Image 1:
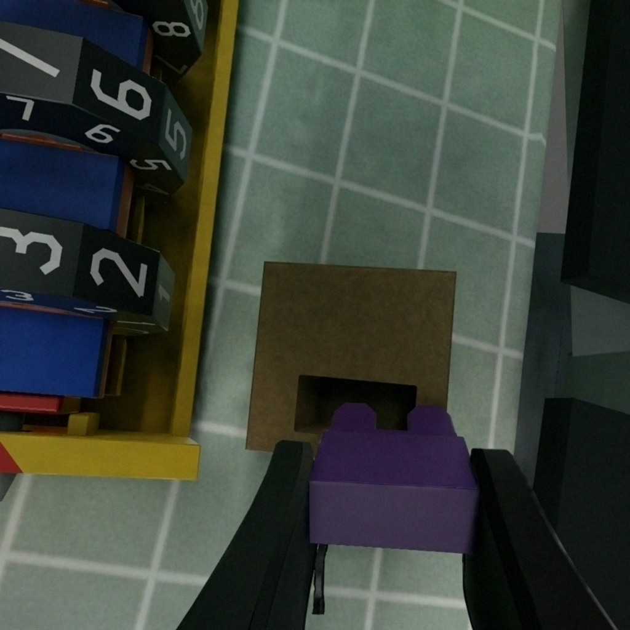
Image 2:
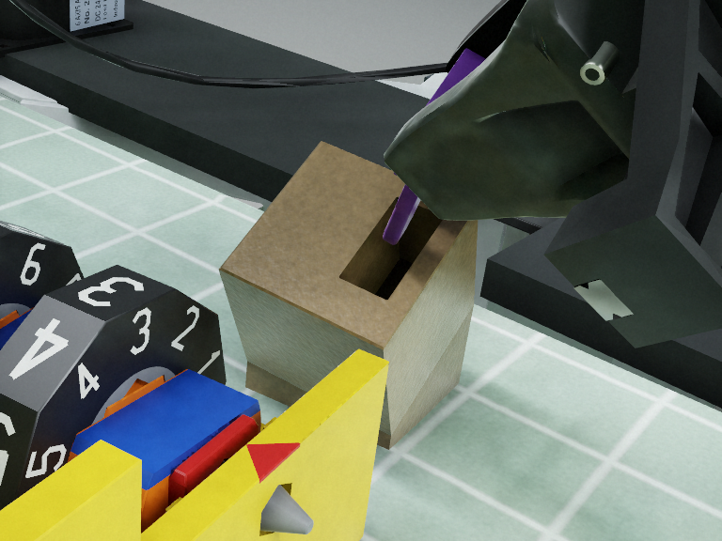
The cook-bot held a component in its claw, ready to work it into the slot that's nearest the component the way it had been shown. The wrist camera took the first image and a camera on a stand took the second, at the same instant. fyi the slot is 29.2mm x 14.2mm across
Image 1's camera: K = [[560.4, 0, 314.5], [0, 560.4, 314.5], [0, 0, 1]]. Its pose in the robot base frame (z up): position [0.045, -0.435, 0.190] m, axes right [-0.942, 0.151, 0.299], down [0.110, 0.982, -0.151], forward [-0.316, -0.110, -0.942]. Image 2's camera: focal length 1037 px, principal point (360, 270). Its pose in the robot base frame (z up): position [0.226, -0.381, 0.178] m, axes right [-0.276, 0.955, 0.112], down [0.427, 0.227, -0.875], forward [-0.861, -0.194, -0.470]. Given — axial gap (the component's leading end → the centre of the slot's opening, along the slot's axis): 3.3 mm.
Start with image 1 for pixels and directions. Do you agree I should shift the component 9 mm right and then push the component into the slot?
Not yet. That move goes the wrong way. Tilt the component's back end 3.7° left and 16.3° toward the top of the picture, pivoting on its leading end. Twist it 3.1° clockwise, as seen from its back end. Shift the component 9 mm left. Then guide it straight in.
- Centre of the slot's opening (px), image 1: (354, 409)
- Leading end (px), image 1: (391, 411)
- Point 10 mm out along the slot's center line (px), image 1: (348, 411)
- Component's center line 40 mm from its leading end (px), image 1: (392, 494)
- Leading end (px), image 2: (407, 212)
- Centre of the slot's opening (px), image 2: (392, 246)
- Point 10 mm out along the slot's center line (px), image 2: (390, 222)
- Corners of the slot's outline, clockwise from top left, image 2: (397, 196), (444, 216), (387, 300), (338, 277)
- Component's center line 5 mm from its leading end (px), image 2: (413, 201)
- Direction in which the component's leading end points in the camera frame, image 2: [-0.22, 0.49, 0.84]
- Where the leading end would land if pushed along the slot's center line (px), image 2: (408, 219)
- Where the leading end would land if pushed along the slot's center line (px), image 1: (392, 410)
